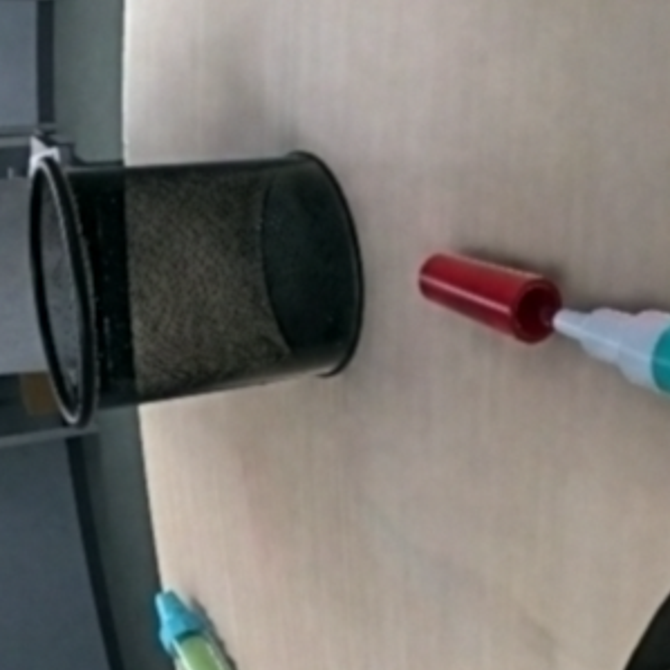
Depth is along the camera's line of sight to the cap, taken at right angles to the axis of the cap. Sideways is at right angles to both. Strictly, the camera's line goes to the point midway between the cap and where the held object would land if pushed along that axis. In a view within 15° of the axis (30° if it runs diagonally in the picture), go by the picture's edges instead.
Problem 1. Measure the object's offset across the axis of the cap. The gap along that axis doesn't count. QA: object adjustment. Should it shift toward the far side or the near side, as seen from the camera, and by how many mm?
Far side, 1.9 mm
